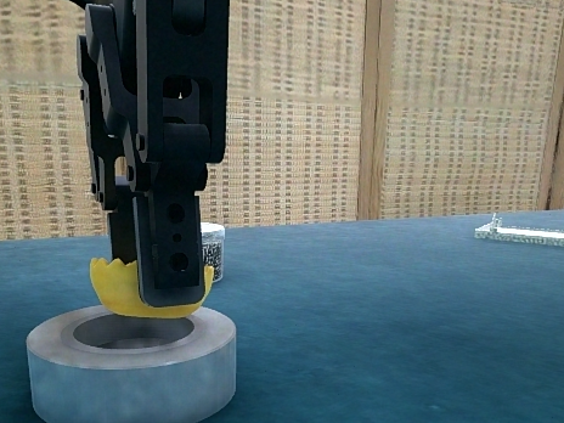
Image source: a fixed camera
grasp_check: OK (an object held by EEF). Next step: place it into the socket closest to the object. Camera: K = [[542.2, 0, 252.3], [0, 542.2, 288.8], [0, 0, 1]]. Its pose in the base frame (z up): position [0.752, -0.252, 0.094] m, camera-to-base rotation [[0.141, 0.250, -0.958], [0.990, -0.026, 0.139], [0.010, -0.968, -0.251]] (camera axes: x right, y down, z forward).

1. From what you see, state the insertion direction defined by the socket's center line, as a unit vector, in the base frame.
[0.00, 0.00, -1.00]
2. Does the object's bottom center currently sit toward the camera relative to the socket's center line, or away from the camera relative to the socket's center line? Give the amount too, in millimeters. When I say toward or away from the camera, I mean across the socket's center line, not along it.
Toward, 1.8 mm
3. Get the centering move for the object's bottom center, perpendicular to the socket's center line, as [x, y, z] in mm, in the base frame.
[-1.4, -6.2, 0.0]
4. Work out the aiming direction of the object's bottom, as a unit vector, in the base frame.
[0.24, -0.09, -0.97]
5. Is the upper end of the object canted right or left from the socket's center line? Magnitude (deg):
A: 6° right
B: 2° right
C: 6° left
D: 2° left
A
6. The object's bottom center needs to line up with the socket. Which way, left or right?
Left
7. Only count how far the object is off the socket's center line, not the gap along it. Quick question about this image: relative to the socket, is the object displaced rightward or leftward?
It's displaced rightward.
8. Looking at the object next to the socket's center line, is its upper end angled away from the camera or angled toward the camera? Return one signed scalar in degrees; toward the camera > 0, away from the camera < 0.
-13
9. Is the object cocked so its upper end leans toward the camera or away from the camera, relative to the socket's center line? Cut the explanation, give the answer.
Away
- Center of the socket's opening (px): (135, 328)
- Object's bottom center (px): (150, 315)
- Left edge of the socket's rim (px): (73, 331)
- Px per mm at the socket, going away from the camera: 0.8
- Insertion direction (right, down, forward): [-0.01, 0.97, 0.25]
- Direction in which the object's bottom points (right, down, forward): [-0.06, 1.00, 0.00]
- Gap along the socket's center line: 5.6 mm
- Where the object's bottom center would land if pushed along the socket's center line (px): (150, 328)
